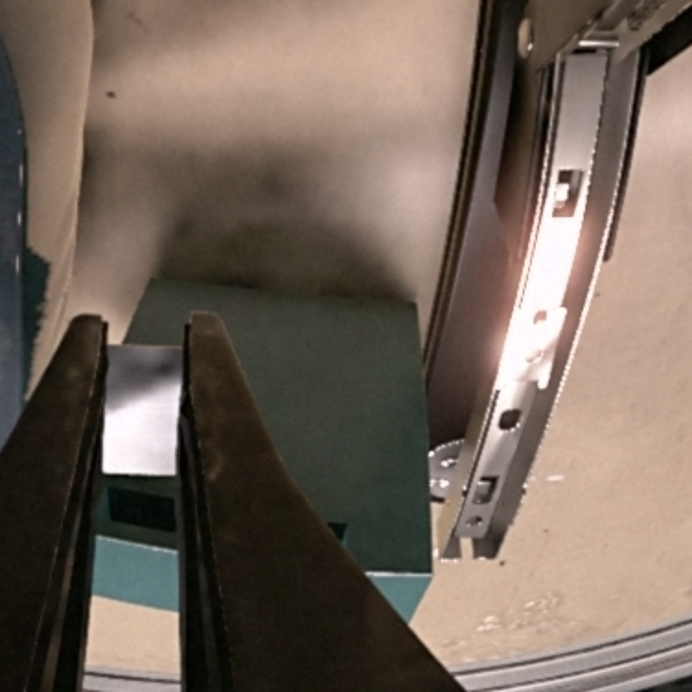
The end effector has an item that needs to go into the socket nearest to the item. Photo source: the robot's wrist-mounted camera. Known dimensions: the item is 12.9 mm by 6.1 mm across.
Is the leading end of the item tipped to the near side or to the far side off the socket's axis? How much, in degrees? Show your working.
If it were straight, the item would be seen about 38° from end-on
It's seen about 43° from end-on
Its rear end leans 43 - 38 = 5° to the far side, so its leading end points to the near side
Answer: near side, 5°
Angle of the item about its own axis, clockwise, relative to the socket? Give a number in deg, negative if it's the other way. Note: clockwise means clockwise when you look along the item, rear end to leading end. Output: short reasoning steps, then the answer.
Across its leading end, its midline runs from (101, 458) to (182, 461)
Matched to the socket, that would run from (103, 452) to (181, 468)
So it's rolled about 14° counterclockwise
Answer: -14
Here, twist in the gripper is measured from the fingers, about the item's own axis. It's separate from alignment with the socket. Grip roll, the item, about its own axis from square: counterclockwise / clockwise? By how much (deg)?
counterclockwise, 1°
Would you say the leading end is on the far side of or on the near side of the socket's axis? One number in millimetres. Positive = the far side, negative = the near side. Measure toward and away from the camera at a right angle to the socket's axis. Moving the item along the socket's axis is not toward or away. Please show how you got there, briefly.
Leading end at (142, 460), socket at (140, 509)
Gap along the axis ≈ 14.4 mm
Pushed straight in, it lands at (144, 508)
Its miss has a component of 0.2 px to the far side
Scale that way ≈ 4.45 px/mm
Offset = 0.2 / 4.45 = 0.0 mm
Answer: 0.0
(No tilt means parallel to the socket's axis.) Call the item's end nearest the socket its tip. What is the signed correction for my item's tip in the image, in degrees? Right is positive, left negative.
4°
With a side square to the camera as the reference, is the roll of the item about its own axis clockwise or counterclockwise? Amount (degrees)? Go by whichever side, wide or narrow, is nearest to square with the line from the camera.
counterclockwise, 1°
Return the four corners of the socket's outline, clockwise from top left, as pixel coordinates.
(106, 485), (186, 500), (176, 533), (94, 517)
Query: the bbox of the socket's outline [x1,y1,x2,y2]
[94, 485, 186, 533]
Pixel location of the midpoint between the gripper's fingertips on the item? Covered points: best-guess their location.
(146, 355)
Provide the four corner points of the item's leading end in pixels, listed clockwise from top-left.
(102, 445), (182, 448), (183, 474), (100, 471)
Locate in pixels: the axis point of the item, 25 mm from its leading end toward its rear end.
(147, 342)
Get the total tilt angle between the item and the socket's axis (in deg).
6°
